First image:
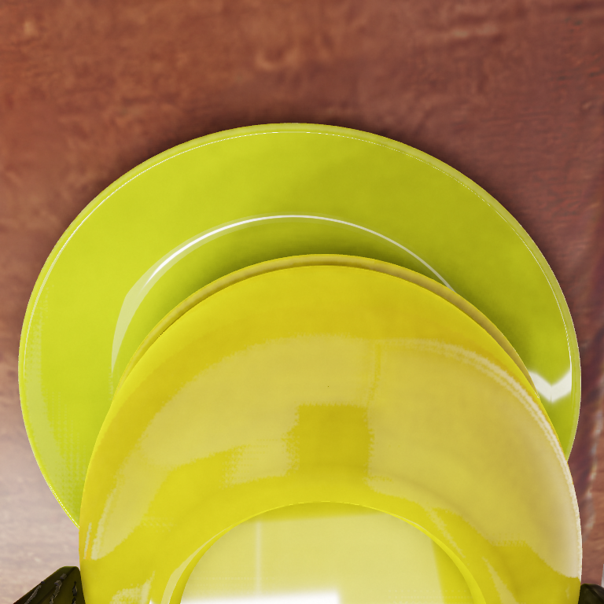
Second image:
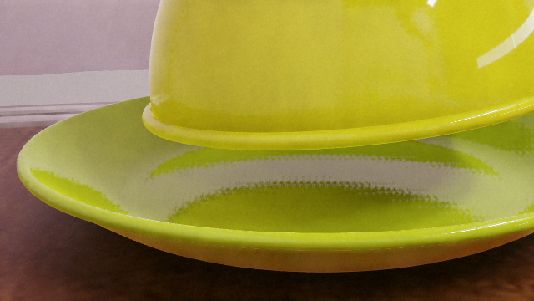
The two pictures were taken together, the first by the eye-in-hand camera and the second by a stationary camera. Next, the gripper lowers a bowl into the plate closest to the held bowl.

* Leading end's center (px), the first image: (322, 471)
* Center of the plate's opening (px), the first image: (292, 423)
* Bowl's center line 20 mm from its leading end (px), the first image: (323, 523)
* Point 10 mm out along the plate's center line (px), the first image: (289, 444)
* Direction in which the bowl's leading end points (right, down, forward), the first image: [0.04, -0.18, 0.98]
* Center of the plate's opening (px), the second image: (319, 129)
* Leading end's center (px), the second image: (352, 94)
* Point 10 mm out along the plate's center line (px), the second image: (319, 92)
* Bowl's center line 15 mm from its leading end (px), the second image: (347, 39)
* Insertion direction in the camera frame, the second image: [0.03, 0.97, 0.26]
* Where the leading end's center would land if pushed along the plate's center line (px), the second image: (352, 121)
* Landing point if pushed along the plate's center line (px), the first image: (322, 453)

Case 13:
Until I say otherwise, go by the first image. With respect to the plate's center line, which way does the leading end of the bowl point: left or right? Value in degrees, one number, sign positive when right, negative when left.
0

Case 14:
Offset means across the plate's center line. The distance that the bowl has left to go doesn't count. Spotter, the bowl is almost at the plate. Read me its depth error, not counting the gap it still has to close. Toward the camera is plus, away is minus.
-9 mm

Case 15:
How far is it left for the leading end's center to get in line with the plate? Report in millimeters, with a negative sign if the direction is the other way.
9

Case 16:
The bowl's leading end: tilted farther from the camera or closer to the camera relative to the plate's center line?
Farther

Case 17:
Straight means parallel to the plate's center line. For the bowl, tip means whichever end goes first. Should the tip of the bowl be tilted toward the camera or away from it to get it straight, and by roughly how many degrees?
Toward the camera, 5°
